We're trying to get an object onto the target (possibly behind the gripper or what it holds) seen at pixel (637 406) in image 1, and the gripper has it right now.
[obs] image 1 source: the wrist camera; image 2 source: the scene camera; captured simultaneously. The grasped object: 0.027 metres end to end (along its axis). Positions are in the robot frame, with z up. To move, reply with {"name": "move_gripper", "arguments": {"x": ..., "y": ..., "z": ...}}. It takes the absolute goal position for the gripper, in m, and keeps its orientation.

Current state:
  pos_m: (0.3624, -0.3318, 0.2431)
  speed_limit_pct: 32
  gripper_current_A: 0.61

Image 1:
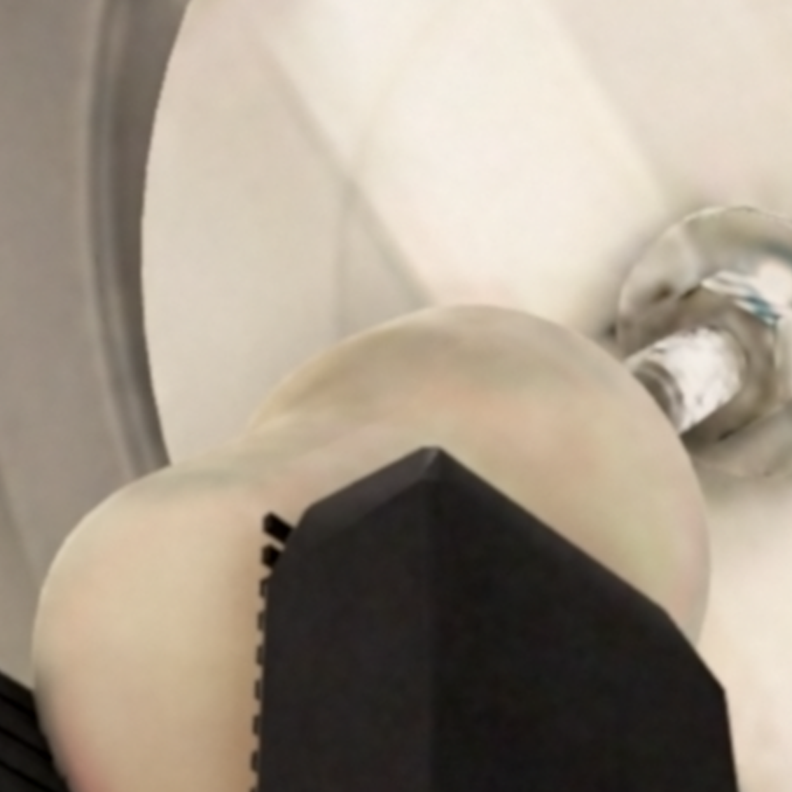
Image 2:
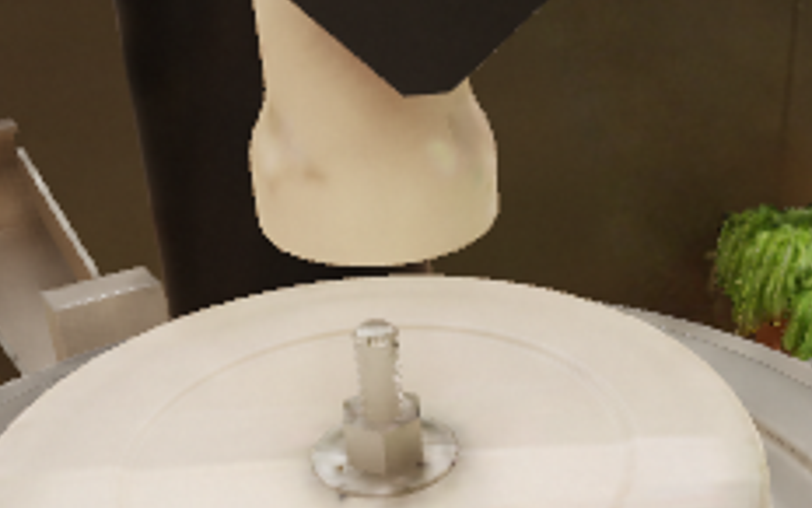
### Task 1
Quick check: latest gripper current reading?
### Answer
0.61 A
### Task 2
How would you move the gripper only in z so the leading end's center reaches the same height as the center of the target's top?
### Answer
{"name": "move_gripper", "arguments": {"x": 0.3624, "y": -0.3318, "z": 0.2289}}
